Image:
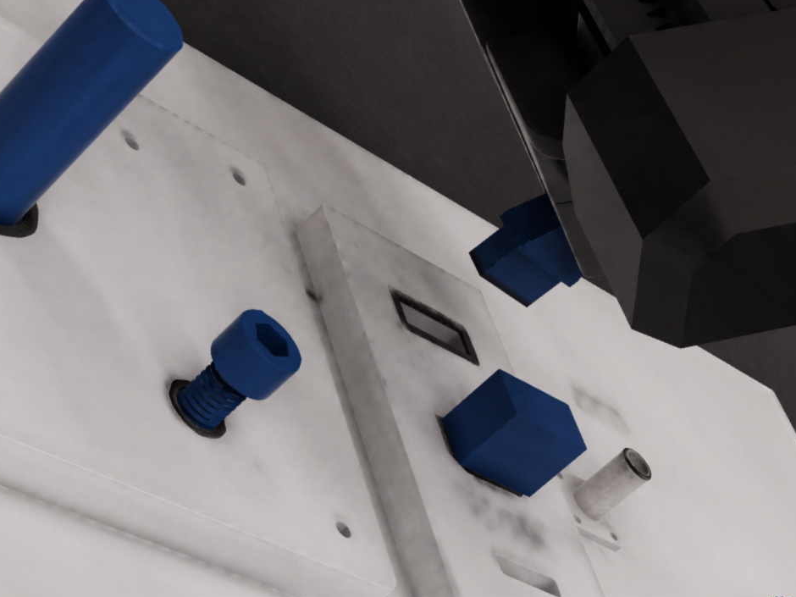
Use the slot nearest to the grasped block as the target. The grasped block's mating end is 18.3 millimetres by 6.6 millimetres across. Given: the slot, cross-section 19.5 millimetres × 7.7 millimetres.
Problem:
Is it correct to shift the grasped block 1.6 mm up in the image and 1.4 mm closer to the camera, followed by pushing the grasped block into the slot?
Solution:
Not yet. Tilt the grasped block's rear end 5° up in the image and 5° closer to the camera, pivoting on its leading end. Turn it 7° clockwise, as seen from its rear end. Then make that move, and guide it straight in.
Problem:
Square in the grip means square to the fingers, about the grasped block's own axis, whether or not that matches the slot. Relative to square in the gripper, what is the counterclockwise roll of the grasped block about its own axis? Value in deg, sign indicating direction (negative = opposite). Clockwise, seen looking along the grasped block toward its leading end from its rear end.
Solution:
6
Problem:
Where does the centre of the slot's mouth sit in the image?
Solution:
(434,326)
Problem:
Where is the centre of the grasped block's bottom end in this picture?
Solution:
(497,280)
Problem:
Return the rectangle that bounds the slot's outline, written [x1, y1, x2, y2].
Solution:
[397, 296, 470, 356]
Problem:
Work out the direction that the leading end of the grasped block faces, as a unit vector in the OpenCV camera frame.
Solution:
[-0.76, 0.59, 0.29]
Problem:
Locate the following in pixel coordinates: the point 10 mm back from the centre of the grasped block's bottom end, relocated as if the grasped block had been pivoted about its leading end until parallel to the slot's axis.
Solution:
(532,249)
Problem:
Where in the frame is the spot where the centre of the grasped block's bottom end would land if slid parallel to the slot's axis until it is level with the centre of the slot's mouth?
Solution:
(441,330)
